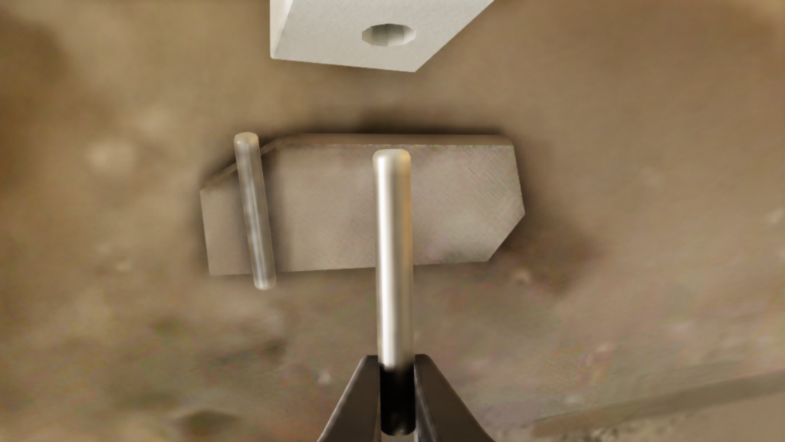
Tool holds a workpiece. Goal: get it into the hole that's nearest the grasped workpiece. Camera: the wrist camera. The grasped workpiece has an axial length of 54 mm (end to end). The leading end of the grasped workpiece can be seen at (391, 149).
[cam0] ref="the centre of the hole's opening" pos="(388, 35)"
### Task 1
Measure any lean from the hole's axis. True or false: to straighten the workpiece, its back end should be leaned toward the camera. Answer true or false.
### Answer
true
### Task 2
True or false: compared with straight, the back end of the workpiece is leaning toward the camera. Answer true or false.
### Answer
false
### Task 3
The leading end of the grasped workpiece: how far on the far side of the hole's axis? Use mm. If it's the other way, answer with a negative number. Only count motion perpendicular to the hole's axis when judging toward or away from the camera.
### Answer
-2
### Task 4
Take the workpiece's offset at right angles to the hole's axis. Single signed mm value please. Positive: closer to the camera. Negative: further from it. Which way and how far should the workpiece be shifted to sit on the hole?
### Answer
-2
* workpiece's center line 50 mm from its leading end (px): (397, 410)
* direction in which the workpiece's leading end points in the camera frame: [-0.02, -1.00, -0.06]
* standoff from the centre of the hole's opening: 23 mm
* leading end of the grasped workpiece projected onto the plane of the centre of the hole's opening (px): (388, 31)
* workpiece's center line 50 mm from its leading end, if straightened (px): (398, 423)
